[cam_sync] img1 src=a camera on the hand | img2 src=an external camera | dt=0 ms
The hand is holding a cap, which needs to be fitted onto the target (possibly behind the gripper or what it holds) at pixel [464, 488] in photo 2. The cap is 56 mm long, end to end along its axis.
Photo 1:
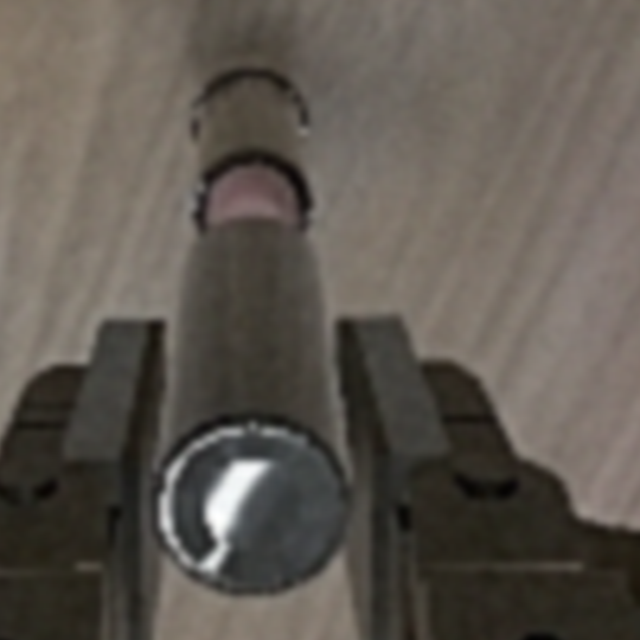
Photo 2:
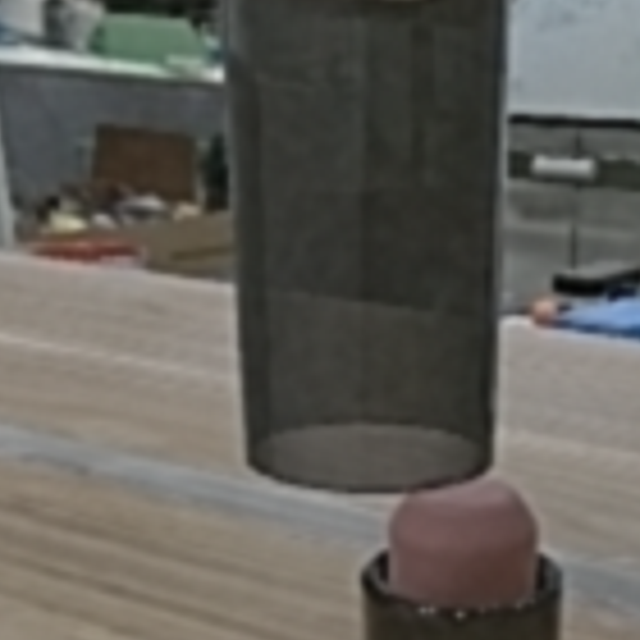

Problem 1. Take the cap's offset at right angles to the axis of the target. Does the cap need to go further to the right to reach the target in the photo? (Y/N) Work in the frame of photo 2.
Y
